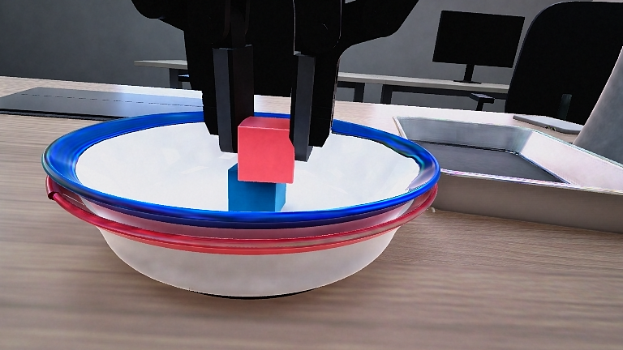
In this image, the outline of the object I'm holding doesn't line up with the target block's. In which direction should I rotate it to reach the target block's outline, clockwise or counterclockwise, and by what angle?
Clockwise, 10°.
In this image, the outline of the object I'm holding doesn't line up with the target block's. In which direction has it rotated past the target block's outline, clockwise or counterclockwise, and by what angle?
Counterclockwise, 10°.
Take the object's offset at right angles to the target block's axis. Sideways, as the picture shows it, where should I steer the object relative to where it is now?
Further left
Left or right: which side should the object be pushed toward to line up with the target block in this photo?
left
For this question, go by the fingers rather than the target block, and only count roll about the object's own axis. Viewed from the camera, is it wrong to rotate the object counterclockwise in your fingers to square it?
Yes
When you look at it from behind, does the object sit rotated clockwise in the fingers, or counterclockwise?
counterclockwise
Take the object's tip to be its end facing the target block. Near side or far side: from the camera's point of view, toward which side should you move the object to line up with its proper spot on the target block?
Far side
